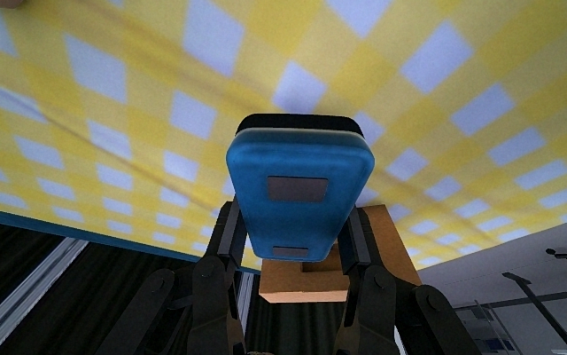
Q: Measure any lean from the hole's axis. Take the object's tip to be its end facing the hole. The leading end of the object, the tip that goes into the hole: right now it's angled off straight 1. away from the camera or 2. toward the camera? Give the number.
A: 1
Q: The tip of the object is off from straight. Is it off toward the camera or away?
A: away
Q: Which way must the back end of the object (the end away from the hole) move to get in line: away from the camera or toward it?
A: Away from the camera
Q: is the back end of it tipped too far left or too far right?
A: right
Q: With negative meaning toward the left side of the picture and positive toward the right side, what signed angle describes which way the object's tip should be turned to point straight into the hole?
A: +13°
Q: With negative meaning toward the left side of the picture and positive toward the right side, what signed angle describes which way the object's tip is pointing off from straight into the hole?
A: -13°
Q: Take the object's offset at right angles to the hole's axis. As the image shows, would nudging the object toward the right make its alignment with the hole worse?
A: No
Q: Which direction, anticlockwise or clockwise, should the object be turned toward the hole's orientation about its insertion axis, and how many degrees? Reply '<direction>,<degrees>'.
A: anticlockwise,2
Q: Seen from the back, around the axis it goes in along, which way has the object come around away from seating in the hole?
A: Clockwise
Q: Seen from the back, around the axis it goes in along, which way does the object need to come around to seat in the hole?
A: Counterclockwise
